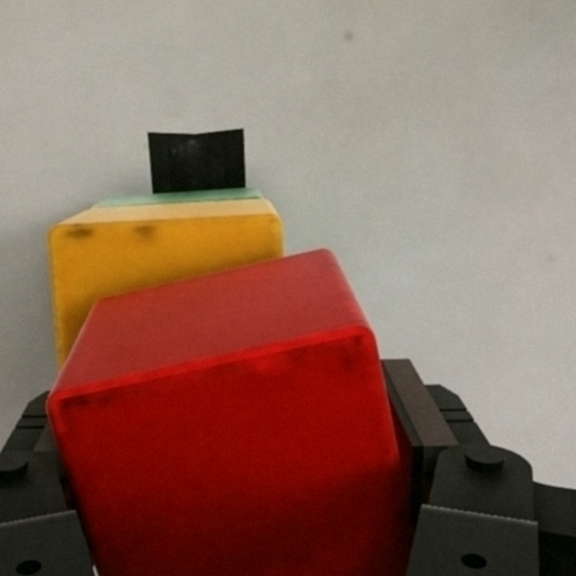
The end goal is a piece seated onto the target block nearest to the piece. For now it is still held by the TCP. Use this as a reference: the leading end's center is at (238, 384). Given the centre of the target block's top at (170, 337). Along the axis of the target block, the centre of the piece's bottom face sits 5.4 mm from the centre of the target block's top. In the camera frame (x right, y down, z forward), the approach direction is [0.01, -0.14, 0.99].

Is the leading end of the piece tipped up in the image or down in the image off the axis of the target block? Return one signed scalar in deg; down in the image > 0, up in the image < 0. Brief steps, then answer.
Leading end at (238, 384)
30 mm back along its center line: (241, 458)
If it were straight, that would be at (240, 437)
The difference has a component of 21.7 px down in the image
At about 5.96 px/mm, that's 21.7 / 5.96 = 3.6 mm
Its back end leans asin(3.6 / 30) = 7° that way, so its leading end points up in the image
Answer: -7
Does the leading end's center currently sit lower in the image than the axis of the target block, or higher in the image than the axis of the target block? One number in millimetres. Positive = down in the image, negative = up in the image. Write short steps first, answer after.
Leading end at (238, 384), target block at (170, 337)
Gap along the axis ≈ 5.4 mm
Pushed straight on, it lands at (238, 376)
Its miss has a component of 39.3 px down in the image
Scale that way ≈ 4.84 px/mm
Offset = 39.3 / 4.84 = 8.1 mm
Answer: 8.1
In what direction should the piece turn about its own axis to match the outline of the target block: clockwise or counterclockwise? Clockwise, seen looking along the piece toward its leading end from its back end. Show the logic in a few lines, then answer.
Across its leading end, its midline runs from (124, 408) to (355, 359)
Matched to the target block, that would run from (121, 389) to (357, 378)
So it's rolled about 10° counterclockwise
Answer: clockwise
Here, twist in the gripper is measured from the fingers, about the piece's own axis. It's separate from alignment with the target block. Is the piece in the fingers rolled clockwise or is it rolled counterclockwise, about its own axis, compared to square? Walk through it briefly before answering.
Across its leading end, its midline runs from (124, 408) to (355, 359)
Square in the fingers, that would run from (120, 386) to (357, 381)
So it's rolled about 12° counterclockwise
Answer: counterclockwise
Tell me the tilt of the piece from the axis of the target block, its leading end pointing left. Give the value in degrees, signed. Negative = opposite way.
0
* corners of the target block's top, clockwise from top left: (45, 227), (281, 215), (291, 442), (64, 453)
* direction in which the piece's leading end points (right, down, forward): [0.01, -0.26, 0.97]
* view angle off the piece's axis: 23°
